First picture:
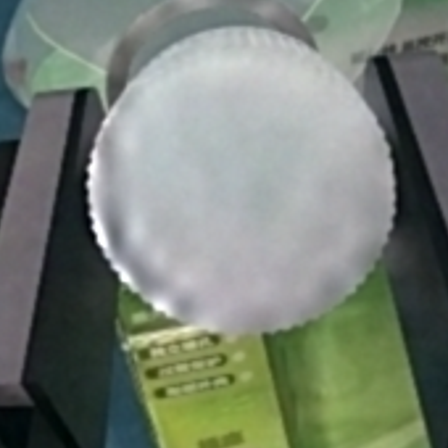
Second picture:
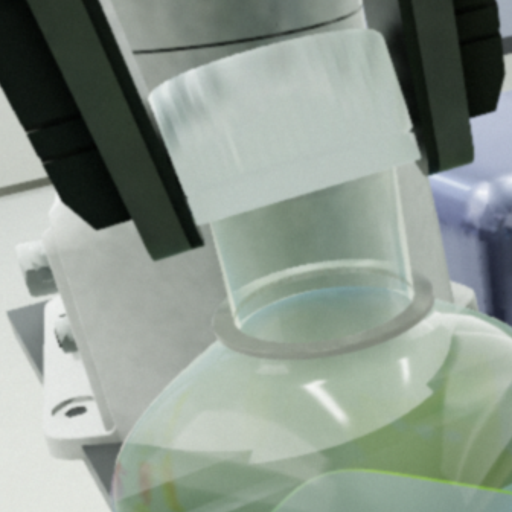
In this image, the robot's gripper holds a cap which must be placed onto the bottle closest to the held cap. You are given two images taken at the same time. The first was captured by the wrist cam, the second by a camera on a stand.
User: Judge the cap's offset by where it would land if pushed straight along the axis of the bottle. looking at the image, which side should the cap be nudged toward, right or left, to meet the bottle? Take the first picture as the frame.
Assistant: left

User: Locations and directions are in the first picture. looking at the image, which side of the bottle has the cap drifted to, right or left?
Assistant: right

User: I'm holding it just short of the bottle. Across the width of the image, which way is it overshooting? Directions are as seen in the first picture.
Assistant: To the right.

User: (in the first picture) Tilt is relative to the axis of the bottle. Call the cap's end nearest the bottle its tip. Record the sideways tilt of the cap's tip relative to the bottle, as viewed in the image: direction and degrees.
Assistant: Right, 4.4°

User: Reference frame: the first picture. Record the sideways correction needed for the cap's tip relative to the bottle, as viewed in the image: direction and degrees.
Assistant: Left, 4.4°

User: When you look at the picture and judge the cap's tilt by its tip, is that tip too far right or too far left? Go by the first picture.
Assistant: The tip is too far right.

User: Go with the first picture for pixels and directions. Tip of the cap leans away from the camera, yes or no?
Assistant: Yes
